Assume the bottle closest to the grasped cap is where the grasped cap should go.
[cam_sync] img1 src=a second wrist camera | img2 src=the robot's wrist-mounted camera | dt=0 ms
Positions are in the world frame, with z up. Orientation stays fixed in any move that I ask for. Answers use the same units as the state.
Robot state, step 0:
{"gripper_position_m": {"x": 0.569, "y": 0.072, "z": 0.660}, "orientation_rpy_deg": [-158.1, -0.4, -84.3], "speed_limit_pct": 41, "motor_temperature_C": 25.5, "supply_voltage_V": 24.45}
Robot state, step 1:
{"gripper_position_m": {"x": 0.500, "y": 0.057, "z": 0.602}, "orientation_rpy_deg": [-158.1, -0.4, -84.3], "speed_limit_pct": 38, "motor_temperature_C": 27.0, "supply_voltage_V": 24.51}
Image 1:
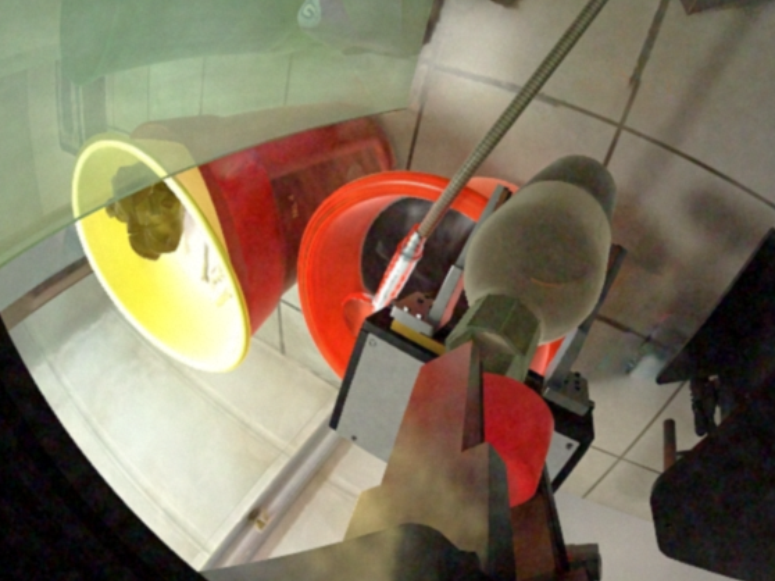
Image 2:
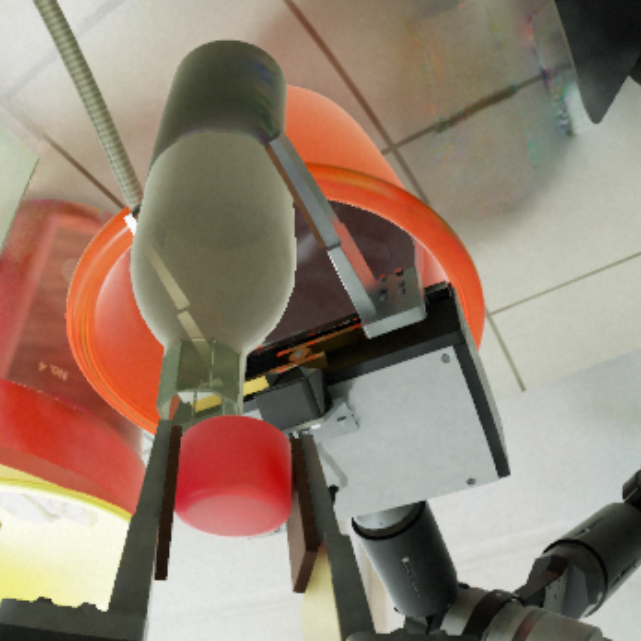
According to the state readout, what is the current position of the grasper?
{"x": 0.500, "y": 0.057, "z": 0.602}
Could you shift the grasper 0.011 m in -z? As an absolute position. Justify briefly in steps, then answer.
Now at {"x": 0.500, "y": 0.057, "z": 0.602}
Move by {"x": 0.000, "y": 0.000, "z": -0.011}
x: 0.500 + 0.000 = 0.500
y: 0.057 + 0.000 = 0.057
z: 0.602 - 0.011 = 0.591
Final answer: {"x": 0.500, "y": 0.057, "z": 0.591}
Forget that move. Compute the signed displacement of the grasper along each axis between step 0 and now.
{"x": -0.069, "y": -0.015, "z": -0.058}
